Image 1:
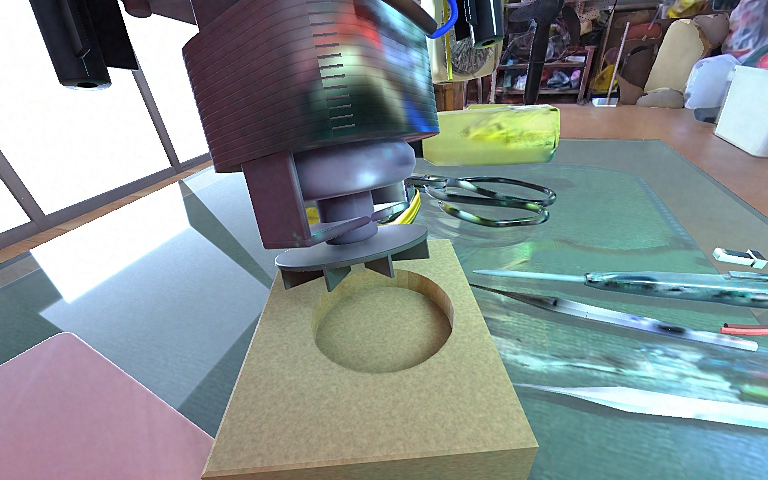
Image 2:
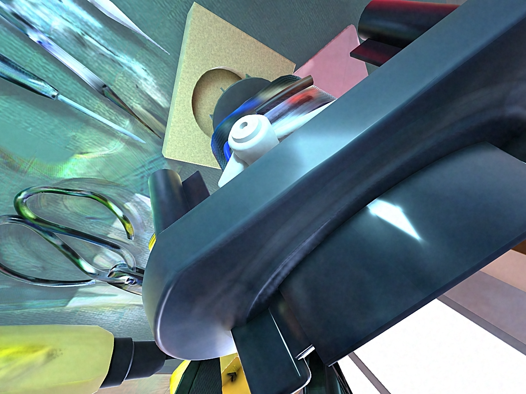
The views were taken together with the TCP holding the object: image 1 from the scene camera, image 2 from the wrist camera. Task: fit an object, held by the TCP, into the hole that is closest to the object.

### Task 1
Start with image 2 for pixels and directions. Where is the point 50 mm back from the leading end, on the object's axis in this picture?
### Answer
(273, 144)
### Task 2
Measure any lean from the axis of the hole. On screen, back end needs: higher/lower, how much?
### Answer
Higher, 22°
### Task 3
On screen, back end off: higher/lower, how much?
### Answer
Lower, 22°
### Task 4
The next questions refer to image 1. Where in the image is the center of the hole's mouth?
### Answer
(381, 311)
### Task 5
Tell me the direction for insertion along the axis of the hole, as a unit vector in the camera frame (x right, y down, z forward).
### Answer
[0.06, 0.85, 0.53]
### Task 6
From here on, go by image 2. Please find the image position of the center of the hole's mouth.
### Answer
(228, 107)
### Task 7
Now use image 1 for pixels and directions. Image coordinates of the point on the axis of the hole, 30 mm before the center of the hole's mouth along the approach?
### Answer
(377, 259)
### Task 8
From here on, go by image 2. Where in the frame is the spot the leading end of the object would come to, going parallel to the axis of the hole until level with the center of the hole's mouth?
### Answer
(235, 114)
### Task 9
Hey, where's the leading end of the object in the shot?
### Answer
(246, 115)
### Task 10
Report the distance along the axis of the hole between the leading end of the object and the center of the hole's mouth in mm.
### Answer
25.8 mm
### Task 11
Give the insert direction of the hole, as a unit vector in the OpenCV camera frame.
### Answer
[-0.48, -0.34, 0.81]
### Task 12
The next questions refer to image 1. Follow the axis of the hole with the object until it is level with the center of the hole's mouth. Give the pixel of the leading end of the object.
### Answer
(362, 306)
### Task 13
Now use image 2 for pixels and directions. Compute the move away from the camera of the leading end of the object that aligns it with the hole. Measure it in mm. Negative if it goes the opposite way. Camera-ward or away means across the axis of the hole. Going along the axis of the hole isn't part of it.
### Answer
-7.4
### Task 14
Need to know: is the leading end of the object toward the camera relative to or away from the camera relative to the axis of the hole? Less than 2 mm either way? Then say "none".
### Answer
Away
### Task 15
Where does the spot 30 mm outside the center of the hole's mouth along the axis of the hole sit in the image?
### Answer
(240, 107)
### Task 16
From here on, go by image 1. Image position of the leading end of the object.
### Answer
(356, 263)
